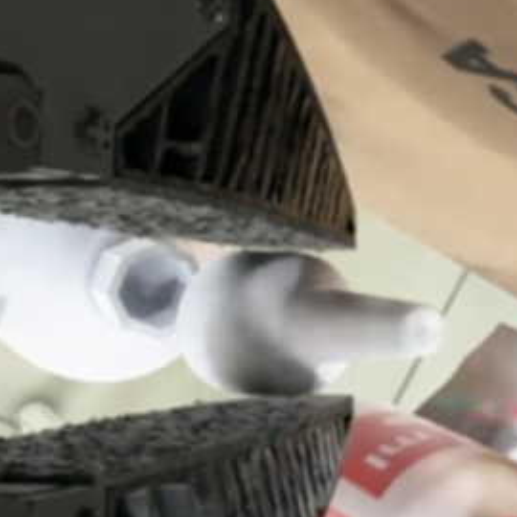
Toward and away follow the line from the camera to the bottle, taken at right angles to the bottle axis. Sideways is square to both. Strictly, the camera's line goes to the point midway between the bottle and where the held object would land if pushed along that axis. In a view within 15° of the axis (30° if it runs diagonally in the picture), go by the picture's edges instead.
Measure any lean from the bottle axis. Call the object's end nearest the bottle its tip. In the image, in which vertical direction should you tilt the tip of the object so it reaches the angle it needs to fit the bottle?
Up

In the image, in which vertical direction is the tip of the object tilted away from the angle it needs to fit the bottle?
Down

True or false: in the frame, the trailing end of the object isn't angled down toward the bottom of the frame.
True

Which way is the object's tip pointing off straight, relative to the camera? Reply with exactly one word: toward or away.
toward

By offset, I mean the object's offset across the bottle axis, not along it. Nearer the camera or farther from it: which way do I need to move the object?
Nearer the camera.

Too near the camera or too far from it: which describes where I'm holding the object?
Too far from it.

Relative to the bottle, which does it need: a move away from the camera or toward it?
toward
